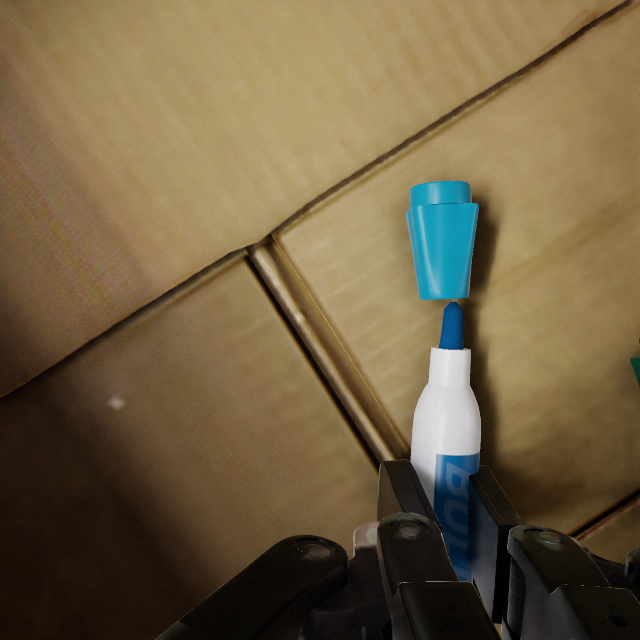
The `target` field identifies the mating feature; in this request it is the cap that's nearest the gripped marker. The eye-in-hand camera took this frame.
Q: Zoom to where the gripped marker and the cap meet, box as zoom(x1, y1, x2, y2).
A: zoom(380, 250, 530, 400)
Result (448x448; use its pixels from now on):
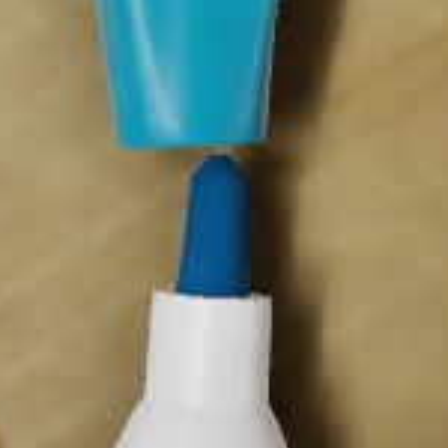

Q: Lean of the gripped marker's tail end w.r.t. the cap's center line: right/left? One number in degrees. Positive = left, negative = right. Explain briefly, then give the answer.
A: Leading end at (219, 154)
20 mm back along its center line: (206, 386)
If it were straight, that would be at (227, 386)
The difference has a component of 20.9 px left
At about 11.85 px/mm, that's 20.9 / 11.85 = 1.8 mm
Its tail end leans asin(1.8 / 20) = 5° that way, so its leading end points right
Answer: 5

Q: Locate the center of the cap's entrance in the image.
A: (190, 145)

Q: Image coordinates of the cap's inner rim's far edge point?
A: (191, 144)

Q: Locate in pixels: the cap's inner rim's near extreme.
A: (190, 146)

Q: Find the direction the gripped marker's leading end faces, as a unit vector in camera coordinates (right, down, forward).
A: [0.05, -1.00, -0.05]

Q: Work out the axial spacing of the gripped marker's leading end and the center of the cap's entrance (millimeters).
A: 0.9 mm

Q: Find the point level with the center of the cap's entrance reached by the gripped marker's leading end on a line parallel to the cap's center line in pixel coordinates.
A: (219, 144)

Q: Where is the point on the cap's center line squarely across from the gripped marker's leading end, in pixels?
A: (191, 156)

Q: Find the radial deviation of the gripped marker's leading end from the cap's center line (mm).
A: 2.8 mm
